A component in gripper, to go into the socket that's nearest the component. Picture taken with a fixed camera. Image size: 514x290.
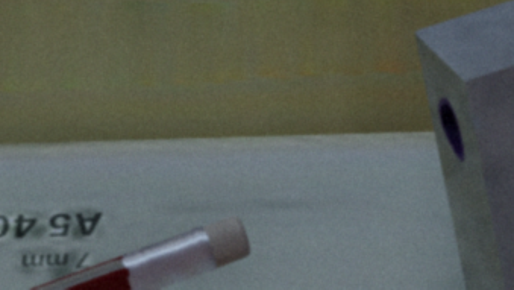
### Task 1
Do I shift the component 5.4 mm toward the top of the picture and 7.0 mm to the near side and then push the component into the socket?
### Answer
Yes. It's already straight, so go ahead.
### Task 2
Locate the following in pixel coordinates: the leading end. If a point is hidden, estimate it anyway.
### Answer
(244, 233)
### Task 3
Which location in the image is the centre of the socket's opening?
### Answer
(451, 127)
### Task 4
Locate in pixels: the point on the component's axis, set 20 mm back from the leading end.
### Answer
(120, 278)
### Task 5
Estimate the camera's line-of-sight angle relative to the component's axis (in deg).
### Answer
82°
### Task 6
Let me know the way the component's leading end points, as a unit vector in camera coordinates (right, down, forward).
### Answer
[0.92, -0.32, 0.23]
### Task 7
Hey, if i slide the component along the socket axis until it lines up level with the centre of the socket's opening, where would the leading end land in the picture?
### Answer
(451, 164)
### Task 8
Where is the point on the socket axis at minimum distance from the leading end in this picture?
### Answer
(239, 197)
